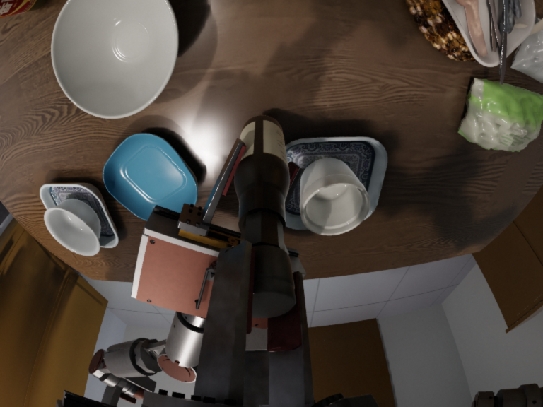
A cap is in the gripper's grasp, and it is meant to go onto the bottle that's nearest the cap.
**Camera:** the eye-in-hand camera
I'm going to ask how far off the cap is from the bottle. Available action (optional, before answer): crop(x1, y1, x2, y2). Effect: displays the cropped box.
crop(200, 230, 310, 340)
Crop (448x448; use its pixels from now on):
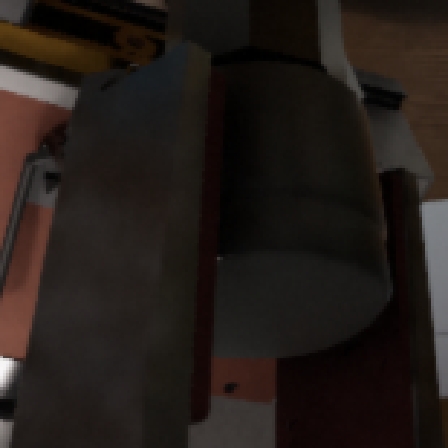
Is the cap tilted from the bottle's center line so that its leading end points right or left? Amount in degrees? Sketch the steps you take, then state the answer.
Leading end at (253, 135)
20 mm back along its center line: (263, 264)
If it were straight, that would be at (255, 266)
The difference has a component of 8.5 px right
At about 8.15 px/mm, that's 8.5 / 8.15 = 1.0 mm
Its rear end leans asin(1.0 / 20) = 3° that way, so its leading end points left
=> 3° left
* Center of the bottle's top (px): (254, 105)
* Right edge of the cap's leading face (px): (368, 129)
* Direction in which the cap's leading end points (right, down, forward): [-0.09, -0.64, 0.76]
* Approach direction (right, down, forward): [-0.03, -0.66, 0.75]
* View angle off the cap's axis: 54°
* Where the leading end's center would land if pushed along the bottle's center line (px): (253, 104)
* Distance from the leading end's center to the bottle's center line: 0.3 mm
